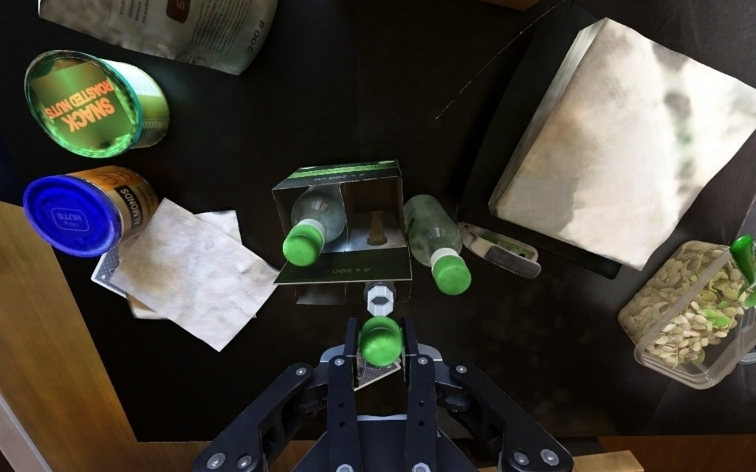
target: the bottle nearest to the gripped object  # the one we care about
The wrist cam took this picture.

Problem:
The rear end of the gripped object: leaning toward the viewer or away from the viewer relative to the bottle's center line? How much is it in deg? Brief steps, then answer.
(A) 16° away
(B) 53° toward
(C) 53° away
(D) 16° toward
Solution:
If it were straight, the gripped object would be seen about 40° from end-on
It's seen about 24° from end-on
Its rear end leans 40 - 24 = 16° toward the viewer, so its leading end points away from the viewer
Answer: D

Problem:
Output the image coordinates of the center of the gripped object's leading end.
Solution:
[380, 335]

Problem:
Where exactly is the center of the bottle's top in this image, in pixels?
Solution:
[380, 306]

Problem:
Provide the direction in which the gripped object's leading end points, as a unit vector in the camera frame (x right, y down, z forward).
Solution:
[0.00, -0.11, 0.99]

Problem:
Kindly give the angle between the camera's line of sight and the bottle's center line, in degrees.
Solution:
35°

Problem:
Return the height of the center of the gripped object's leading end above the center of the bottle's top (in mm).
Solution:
34.6 mm

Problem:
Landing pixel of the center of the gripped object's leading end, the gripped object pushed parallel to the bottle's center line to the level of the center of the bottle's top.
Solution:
[380, 304]
